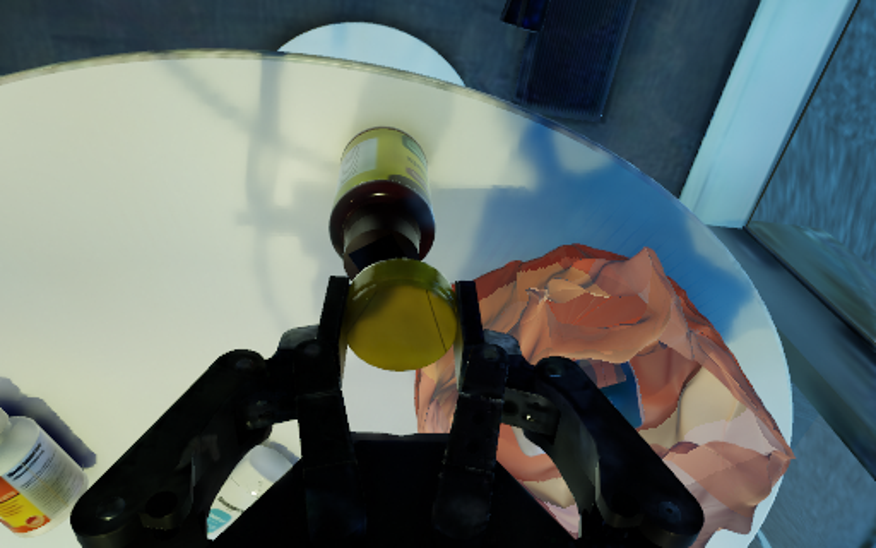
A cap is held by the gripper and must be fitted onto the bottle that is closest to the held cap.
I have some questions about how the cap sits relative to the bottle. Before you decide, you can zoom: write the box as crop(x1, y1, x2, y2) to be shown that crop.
crop(310, 170, 520, 380)
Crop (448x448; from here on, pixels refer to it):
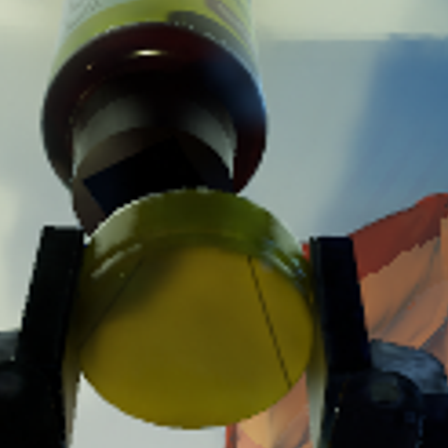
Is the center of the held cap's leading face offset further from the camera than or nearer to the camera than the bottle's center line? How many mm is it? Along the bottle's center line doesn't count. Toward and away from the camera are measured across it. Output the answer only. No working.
nearer, 5.3 mm
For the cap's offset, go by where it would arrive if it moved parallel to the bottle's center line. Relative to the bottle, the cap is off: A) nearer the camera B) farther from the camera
A
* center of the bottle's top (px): (153, 197)
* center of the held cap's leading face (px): (193, 284)
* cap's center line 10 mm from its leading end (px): (193, 321)
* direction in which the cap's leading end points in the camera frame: [-0.06, -0.57, 0.82]
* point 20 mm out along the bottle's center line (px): (152, 255)
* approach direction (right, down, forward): [-0.07, -0.55, 0.83]
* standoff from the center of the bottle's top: 36.4 mm
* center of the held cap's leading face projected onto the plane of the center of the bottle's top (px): (191, 175)
